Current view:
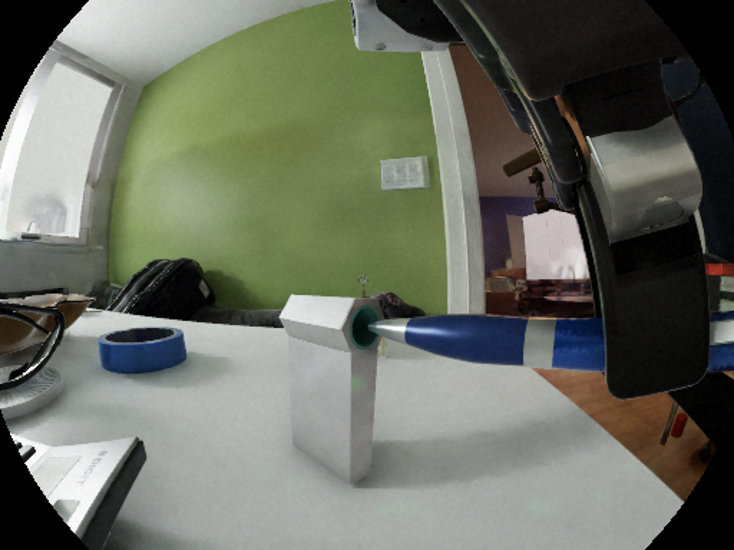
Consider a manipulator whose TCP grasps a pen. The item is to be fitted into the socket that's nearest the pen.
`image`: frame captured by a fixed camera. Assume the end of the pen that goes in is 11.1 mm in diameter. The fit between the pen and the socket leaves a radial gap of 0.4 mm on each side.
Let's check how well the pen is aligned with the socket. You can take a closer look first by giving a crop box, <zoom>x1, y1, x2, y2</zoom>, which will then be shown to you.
<zoom>290, 240, 470, 420</zoom>
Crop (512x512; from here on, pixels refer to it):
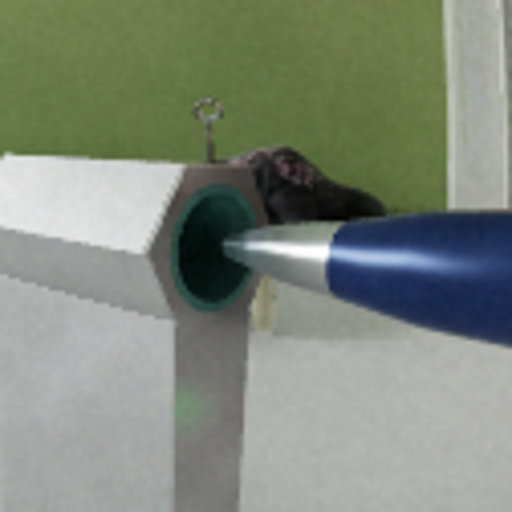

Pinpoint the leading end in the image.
[230, 245]

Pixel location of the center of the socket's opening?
[217, 248]

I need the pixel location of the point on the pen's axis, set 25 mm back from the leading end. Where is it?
[445, 271]

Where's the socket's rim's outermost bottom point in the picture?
[209, 302]

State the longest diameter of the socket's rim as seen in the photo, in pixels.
110 px

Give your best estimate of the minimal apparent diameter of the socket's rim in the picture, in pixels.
74 px

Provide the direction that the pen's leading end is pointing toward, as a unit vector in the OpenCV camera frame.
[-0.73, 0.03, 0.68]

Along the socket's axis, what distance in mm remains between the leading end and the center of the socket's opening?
3 mm

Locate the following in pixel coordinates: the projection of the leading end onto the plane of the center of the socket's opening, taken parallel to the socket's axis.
[212, 243]

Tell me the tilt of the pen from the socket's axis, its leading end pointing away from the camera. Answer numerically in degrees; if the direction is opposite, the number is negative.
0

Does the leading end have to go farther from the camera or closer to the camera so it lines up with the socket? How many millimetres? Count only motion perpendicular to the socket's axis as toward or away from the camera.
farther, 1 mm

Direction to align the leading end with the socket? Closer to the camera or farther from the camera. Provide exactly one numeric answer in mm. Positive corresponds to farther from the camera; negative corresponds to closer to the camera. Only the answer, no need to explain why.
+1

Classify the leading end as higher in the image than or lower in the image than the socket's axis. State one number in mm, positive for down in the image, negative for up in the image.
0

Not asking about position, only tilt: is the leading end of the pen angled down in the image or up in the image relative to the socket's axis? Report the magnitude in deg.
0°
